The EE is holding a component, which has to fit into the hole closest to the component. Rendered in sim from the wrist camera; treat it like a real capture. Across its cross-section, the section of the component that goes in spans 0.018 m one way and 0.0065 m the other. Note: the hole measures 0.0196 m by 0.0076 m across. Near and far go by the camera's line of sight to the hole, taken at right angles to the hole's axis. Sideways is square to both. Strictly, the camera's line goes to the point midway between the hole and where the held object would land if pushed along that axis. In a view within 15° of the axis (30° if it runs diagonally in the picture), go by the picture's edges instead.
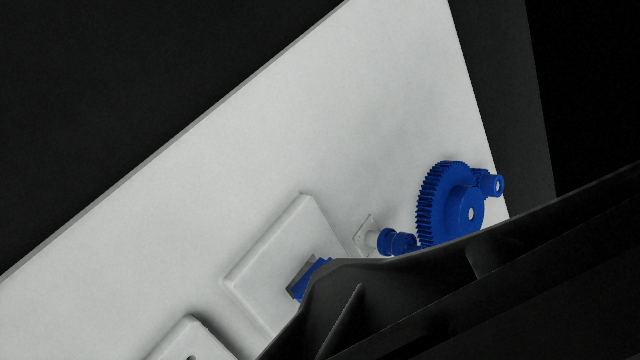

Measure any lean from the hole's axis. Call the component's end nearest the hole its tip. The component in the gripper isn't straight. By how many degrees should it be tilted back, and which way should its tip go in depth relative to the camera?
20°, tip toward the camera
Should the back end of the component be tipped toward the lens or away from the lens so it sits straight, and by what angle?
Away from the lens, 20°
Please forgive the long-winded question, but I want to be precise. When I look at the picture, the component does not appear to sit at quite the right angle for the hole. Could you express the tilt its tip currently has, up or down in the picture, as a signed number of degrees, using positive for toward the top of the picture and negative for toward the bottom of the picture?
+6°
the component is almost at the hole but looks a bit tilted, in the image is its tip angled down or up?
its tip is angled up.
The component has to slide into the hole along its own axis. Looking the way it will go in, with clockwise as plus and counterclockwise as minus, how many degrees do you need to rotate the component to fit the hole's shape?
+3°
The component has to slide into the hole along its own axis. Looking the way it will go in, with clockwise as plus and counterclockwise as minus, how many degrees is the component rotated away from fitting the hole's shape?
-3°
